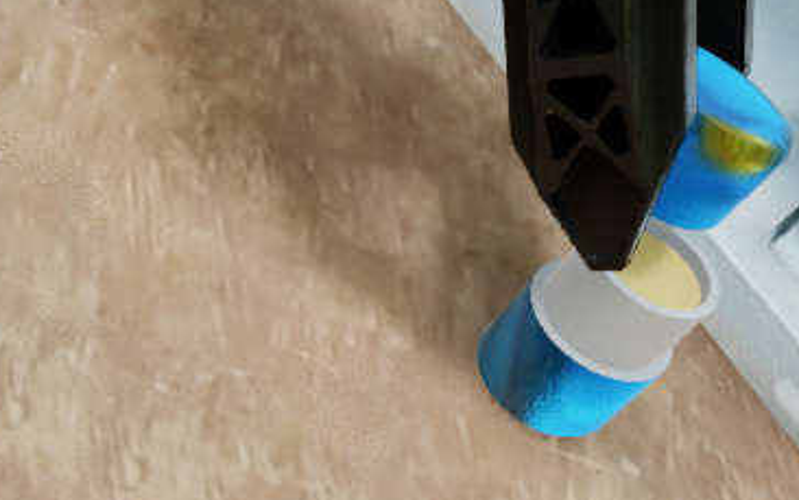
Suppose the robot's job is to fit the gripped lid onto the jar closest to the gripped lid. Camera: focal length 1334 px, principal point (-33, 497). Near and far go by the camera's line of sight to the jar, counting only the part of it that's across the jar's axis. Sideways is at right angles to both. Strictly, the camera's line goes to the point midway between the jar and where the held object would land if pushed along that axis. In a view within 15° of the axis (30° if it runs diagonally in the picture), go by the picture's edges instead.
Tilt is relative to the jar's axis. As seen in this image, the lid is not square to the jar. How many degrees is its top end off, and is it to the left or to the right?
2 degrees, to the right

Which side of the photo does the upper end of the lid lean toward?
The right.

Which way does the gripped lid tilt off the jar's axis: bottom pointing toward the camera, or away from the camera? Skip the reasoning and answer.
toward

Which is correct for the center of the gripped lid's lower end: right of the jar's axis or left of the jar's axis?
left

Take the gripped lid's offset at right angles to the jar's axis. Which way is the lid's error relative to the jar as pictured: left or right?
Left

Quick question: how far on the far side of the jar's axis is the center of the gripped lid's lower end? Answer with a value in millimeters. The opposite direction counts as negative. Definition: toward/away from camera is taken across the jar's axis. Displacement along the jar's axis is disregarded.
+2

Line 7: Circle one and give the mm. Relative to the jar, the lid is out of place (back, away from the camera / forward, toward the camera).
Back, away from the camera, 2 mm
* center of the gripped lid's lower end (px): (643, 170)
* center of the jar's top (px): (656, 263)
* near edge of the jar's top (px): (627, 295)
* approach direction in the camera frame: [-0.23, 0.51, 0.83]
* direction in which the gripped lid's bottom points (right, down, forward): [-0.37, 0.58, 0.72]
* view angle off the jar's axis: 57 degrees
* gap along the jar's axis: 12 mm
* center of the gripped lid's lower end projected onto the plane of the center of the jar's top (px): (603, 214)
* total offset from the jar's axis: 14 mm
